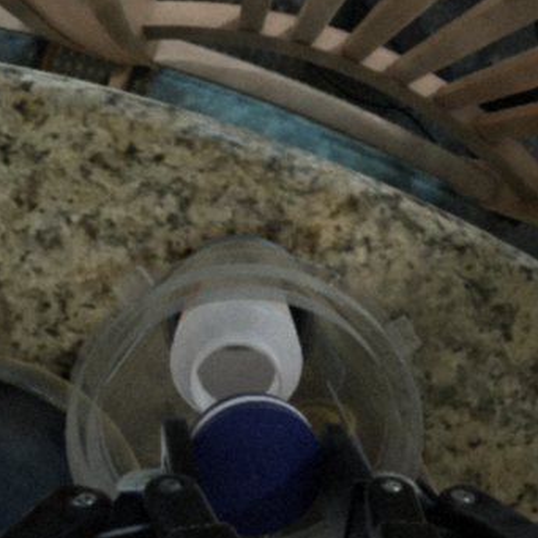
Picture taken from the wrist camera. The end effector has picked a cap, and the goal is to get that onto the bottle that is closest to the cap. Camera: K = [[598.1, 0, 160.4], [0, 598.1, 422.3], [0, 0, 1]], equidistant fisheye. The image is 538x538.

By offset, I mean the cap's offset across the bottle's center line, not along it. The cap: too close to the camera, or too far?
Too far

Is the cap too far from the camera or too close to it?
Too far from the camera, by 8.0 mm.

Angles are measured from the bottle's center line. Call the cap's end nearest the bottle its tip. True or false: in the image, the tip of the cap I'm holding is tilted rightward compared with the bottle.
False

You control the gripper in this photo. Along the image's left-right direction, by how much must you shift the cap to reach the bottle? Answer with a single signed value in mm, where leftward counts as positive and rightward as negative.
+3.8 mm

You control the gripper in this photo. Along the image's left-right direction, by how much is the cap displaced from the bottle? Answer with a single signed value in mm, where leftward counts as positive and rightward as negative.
-3.8 mm

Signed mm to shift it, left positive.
3.8 mm

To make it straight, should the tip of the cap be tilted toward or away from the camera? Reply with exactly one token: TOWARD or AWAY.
TOWARD

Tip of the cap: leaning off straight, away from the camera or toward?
Away

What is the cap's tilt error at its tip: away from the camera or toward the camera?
The tip is off by 10° away from the camera.
